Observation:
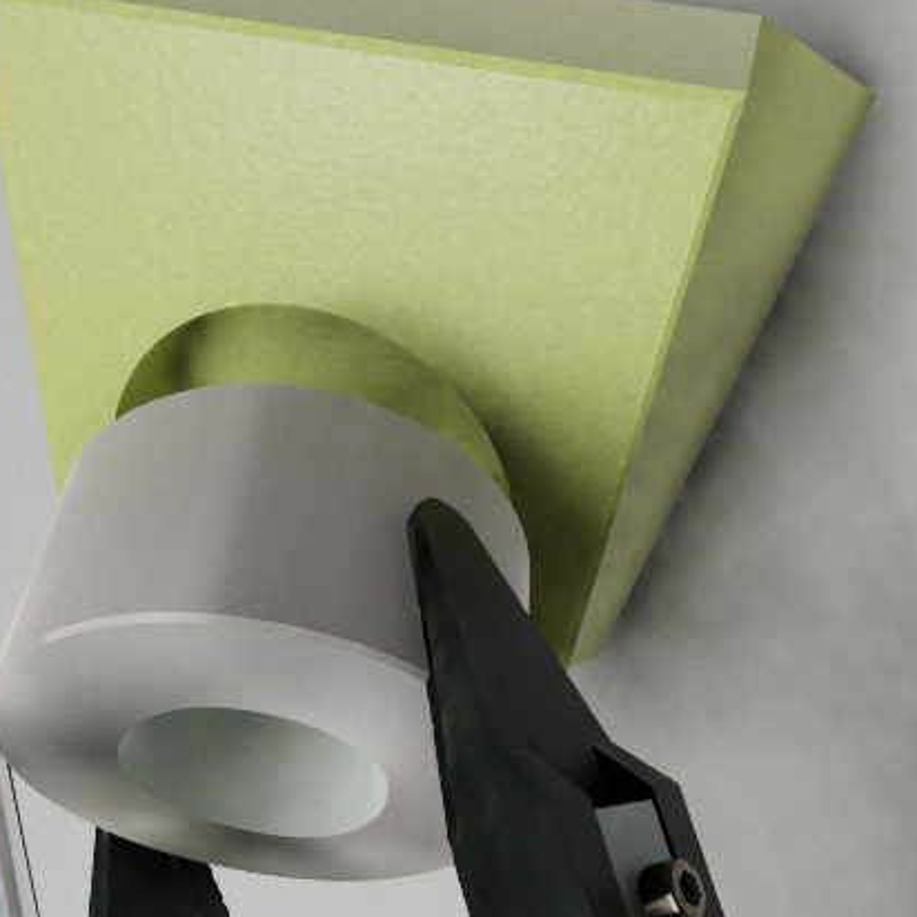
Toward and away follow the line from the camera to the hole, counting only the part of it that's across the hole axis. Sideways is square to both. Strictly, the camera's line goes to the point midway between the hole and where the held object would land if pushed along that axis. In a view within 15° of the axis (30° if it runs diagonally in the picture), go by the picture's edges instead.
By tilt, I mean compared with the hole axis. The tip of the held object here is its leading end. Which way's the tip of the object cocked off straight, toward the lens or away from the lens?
Toward

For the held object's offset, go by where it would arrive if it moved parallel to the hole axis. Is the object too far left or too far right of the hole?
right

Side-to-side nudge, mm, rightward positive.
-3 mm

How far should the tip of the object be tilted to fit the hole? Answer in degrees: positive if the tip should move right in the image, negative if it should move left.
+17°

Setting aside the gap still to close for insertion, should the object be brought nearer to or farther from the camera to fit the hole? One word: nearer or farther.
farther
